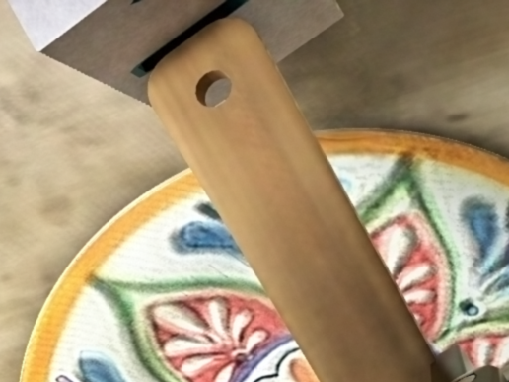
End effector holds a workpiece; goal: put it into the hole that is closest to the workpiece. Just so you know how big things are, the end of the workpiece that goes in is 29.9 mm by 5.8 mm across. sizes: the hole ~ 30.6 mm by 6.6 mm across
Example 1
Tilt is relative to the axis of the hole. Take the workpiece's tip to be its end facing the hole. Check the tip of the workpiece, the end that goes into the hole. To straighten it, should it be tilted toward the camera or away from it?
Toward the camera
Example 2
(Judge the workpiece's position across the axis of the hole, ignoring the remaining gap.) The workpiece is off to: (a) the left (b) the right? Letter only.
a
